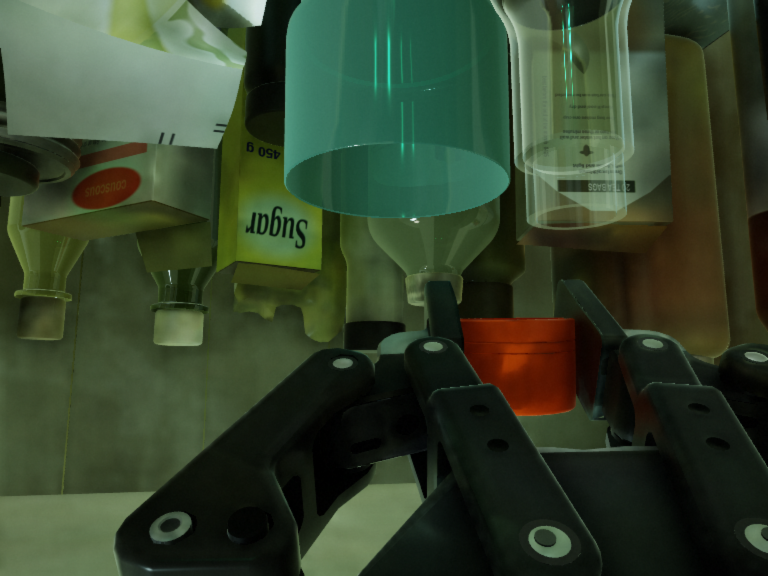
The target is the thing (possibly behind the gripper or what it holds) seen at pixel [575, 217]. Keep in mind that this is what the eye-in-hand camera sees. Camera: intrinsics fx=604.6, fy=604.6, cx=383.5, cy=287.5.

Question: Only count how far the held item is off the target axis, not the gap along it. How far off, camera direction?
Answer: 8.4 mm too close to the camera.
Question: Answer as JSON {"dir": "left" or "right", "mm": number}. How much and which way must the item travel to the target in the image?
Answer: {"dir": "right", "mm": 17.6}
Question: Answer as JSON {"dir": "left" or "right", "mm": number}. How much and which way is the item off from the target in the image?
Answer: {"dir": "left", "mm": 17.6}
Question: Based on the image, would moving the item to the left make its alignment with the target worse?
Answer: Yes
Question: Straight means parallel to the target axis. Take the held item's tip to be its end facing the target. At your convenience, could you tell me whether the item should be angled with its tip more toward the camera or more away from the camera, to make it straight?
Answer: Away
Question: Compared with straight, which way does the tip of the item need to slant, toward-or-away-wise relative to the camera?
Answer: Away from the camera
